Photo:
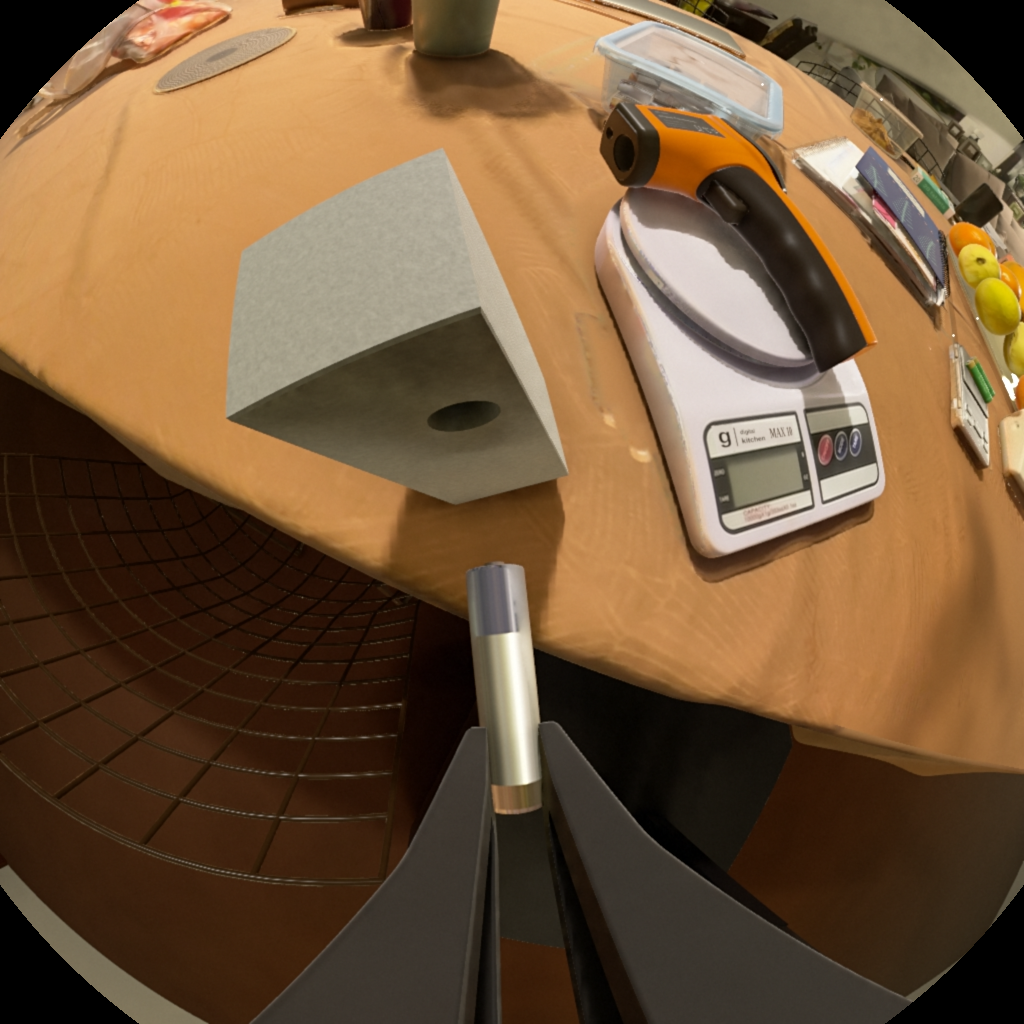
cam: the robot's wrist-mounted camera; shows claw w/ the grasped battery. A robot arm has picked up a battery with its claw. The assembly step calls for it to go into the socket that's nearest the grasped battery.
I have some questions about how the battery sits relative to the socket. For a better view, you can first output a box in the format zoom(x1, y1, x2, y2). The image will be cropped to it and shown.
zoom(310, 250, 780, 720)
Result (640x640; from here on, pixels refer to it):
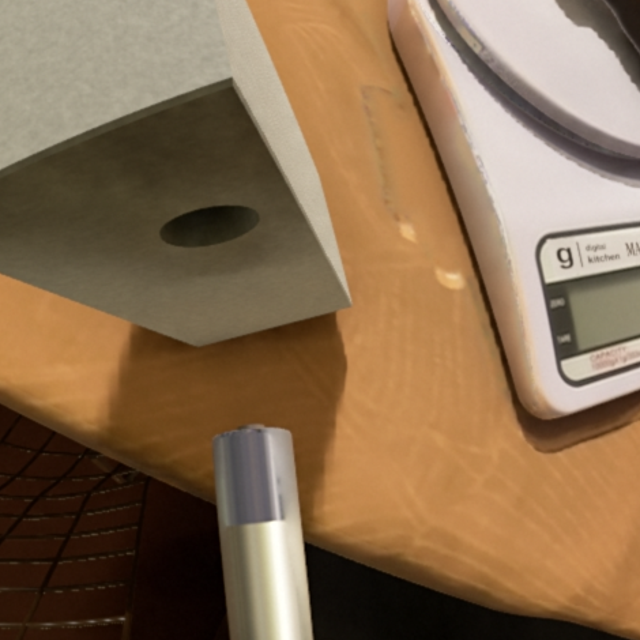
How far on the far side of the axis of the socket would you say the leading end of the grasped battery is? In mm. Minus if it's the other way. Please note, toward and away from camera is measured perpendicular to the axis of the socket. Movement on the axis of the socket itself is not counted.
0.4
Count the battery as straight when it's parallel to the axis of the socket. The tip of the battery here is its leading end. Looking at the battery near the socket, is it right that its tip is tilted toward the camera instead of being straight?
No
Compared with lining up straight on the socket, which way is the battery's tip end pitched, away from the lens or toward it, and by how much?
Away from the lens, 8°
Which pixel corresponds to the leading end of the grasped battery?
(250, 426)
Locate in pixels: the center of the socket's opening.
(209, 227)
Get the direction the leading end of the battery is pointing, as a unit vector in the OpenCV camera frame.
[-0.10, -0.95, 0.29]
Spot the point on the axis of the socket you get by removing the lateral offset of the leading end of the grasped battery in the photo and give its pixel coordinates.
(250, 426)
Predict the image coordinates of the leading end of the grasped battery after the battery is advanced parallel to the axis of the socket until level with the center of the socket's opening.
(210, 228)
